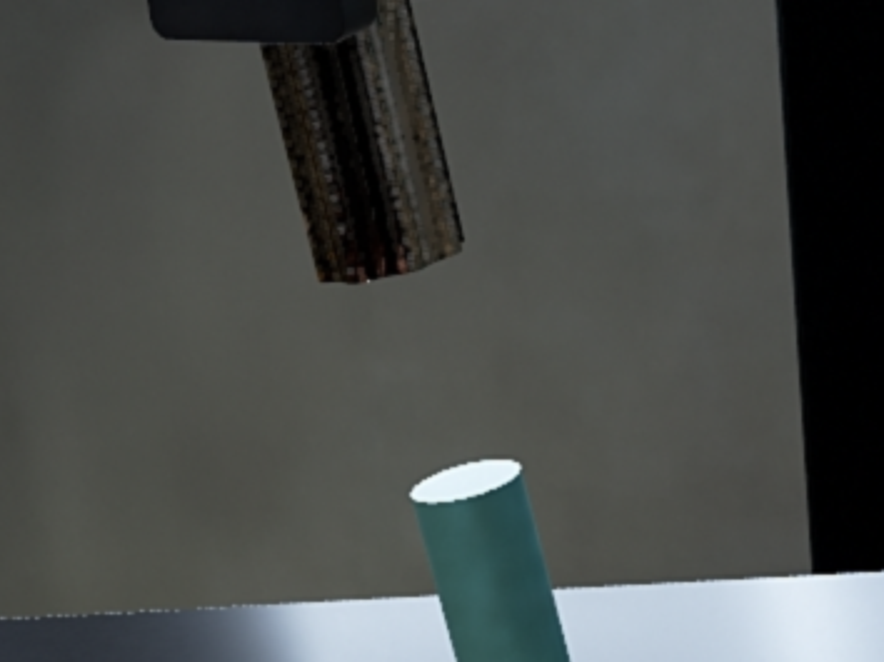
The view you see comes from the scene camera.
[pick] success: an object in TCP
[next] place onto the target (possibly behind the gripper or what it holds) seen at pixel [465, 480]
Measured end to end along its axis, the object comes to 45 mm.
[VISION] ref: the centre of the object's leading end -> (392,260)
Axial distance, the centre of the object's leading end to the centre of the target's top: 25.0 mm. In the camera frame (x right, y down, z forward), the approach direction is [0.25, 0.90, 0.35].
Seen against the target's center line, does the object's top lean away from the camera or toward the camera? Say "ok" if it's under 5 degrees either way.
ok

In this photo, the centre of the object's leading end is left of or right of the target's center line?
Left

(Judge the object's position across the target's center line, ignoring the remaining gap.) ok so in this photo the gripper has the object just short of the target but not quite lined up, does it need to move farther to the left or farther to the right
farther to the right

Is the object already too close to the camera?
Yes

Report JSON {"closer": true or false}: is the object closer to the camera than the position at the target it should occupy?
{"closer": true}
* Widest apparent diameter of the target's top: 114 px
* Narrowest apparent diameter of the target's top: 32 px
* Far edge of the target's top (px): (461,465)
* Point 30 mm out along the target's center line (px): (391,202)
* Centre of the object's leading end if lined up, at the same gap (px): (404,250)
